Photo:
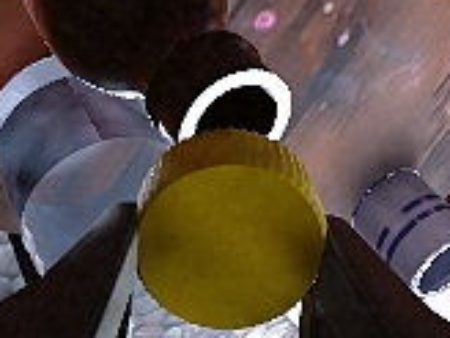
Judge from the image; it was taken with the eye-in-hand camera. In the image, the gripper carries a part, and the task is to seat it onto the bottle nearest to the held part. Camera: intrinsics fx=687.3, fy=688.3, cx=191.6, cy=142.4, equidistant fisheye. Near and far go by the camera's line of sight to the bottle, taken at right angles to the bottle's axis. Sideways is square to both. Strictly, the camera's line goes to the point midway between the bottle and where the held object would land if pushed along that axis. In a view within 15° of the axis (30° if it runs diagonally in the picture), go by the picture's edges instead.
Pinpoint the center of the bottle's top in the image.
(236,125)
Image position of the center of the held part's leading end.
(227,213)
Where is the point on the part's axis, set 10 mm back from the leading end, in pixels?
(229,240)
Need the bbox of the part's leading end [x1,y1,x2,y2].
[137, 127, 317, 290]
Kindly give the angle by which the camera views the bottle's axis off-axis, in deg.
47
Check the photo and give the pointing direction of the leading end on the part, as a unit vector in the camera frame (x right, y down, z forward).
[0.02, -0.34, 0.94]
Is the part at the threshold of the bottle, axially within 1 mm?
no
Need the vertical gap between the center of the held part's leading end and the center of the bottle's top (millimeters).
21.0
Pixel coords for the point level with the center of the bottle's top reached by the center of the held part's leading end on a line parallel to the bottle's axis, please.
(177,142)
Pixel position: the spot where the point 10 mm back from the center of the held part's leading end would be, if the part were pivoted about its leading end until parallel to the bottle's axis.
(255,253)
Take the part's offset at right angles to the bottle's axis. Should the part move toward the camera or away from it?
away
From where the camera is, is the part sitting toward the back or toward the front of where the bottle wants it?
front
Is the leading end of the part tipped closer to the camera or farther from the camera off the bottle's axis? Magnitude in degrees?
31 deg farther
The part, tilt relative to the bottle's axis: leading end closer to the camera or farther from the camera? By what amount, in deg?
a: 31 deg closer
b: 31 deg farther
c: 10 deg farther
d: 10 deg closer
b
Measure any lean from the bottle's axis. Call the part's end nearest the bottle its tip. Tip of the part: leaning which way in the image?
Right
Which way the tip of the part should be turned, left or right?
It should be turned to the left.
